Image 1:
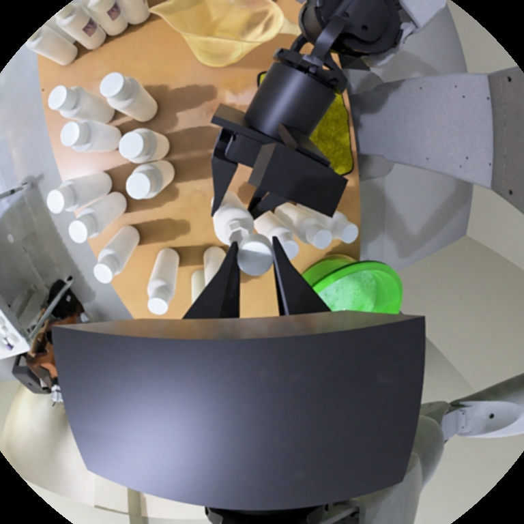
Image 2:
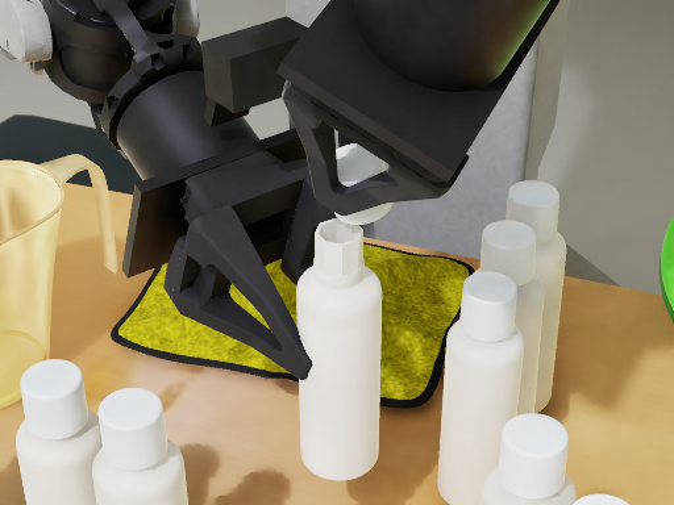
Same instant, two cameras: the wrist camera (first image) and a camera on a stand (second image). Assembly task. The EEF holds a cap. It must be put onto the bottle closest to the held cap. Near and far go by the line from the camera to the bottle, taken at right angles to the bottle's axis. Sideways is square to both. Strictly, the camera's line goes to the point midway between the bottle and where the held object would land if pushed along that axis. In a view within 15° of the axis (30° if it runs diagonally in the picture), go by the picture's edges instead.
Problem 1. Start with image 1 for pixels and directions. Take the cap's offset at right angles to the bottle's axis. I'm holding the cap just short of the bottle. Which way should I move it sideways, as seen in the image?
Left.
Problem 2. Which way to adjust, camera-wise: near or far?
Near.
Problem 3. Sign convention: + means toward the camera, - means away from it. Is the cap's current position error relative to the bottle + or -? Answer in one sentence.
The error is -.
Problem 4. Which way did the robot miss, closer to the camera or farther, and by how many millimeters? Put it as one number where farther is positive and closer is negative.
+9.0 mm
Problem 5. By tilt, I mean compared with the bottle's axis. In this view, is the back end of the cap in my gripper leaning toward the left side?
Yes
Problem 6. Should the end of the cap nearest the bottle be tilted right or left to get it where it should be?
left
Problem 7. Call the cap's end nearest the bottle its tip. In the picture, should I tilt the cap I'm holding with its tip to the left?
Yes
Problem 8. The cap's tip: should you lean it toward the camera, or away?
toward
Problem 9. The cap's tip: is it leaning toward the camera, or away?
away
